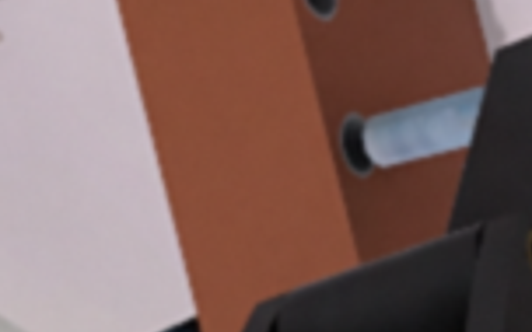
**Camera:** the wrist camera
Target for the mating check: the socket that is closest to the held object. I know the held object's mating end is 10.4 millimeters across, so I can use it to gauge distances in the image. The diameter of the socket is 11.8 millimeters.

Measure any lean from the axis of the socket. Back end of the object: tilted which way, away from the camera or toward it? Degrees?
Toward the camera, 7.8°
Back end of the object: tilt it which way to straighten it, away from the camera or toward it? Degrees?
Away from the camera, 7.8°
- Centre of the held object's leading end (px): [380, 140]
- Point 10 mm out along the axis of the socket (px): [401, 135]
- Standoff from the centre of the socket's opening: 6 mm
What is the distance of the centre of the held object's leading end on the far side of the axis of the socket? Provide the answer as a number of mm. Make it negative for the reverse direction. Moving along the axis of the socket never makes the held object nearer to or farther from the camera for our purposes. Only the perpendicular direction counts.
-2
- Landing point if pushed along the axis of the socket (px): [352, 147]
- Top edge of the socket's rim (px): [352, 117]
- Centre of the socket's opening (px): [358, 145]
